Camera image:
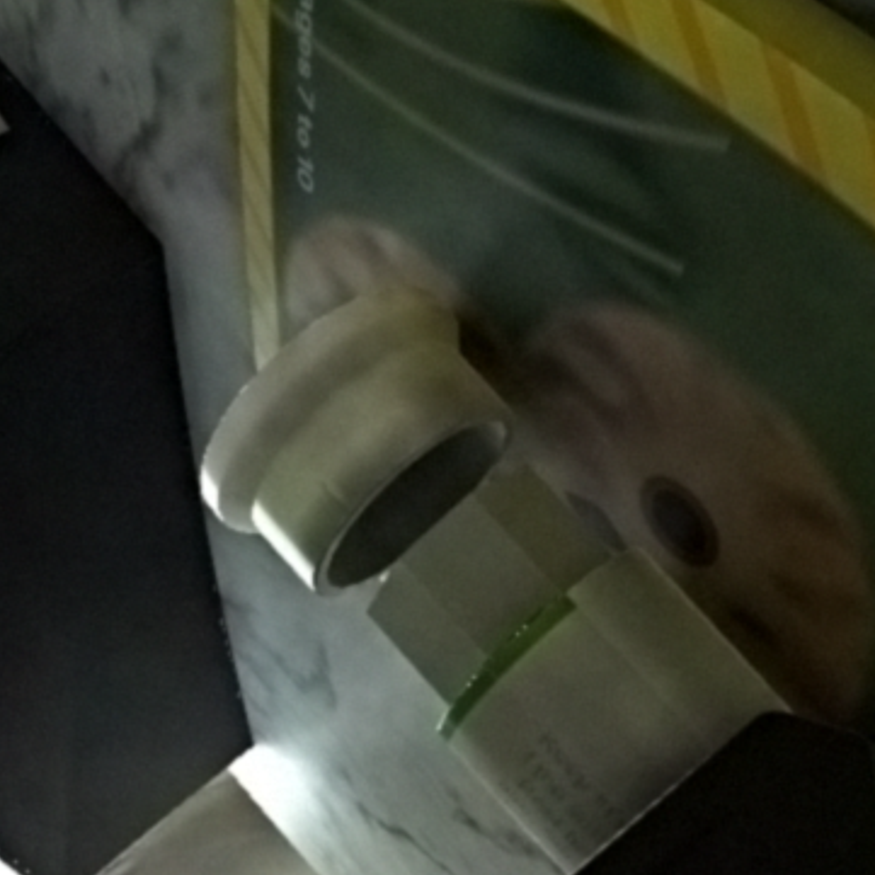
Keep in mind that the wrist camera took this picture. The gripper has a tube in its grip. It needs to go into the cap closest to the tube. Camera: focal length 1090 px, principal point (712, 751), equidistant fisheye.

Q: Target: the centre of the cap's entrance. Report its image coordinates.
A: (417, 506)
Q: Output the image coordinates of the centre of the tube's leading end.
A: (453, 544)
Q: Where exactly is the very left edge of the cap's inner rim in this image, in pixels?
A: (331, 586)
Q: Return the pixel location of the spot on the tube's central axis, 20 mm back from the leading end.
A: (579, 683)
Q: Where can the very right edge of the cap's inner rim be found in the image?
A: (505, 427)
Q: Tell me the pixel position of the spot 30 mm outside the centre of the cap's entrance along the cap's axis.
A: (604, 709)
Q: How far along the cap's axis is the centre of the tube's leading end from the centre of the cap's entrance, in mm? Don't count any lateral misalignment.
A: 6.4 mm
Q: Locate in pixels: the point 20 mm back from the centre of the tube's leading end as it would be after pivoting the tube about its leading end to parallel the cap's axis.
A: (580, 683)
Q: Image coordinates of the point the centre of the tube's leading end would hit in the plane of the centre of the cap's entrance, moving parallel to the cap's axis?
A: (414, 502)
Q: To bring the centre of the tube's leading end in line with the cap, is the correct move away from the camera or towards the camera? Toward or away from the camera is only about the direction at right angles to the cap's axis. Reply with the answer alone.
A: away
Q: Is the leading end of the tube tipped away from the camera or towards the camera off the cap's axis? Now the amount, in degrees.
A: 1 degree away
